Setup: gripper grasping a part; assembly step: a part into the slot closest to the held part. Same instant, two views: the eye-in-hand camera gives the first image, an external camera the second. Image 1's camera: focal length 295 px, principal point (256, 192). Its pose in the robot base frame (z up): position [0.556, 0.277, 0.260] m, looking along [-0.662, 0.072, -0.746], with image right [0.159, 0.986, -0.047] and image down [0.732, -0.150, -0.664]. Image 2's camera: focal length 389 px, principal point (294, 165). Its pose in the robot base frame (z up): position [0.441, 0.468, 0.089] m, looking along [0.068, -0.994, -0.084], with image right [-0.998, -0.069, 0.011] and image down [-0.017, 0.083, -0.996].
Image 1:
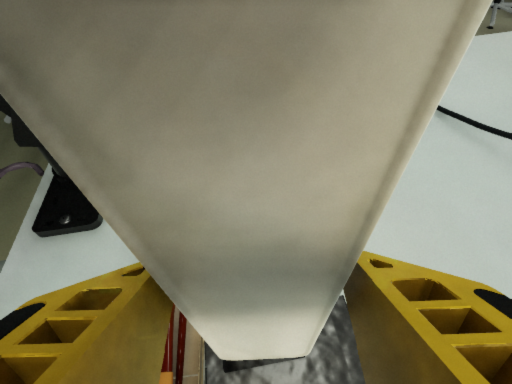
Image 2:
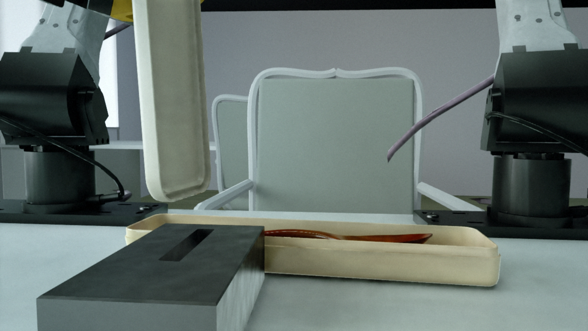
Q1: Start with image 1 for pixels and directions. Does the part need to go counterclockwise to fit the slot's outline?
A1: Yes

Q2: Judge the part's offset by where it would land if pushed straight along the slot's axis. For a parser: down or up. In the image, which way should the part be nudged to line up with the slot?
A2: up

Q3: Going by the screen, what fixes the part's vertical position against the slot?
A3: Bring it higher

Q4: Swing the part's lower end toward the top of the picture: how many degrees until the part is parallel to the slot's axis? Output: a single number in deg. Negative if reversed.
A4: -4

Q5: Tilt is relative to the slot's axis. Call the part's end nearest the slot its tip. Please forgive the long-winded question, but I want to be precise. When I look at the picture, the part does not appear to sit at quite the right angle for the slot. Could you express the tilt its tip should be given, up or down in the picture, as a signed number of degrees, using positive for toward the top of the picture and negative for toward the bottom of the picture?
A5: -4°
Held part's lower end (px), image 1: (264, 352)
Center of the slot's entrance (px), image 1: (264, 356)
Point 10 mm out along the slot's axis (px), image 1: (263, 353)
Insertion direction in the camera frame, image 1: [0.05, 0.66, 0.75]
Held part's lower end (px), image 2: (184, 196)
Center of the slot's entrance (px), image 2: (190, 242)
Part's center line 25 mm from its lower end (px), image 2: (180, 146)
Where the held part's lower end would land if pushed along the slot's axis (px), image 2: (184, 242)
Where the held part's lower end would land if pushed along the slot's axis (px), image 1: (265, 361)
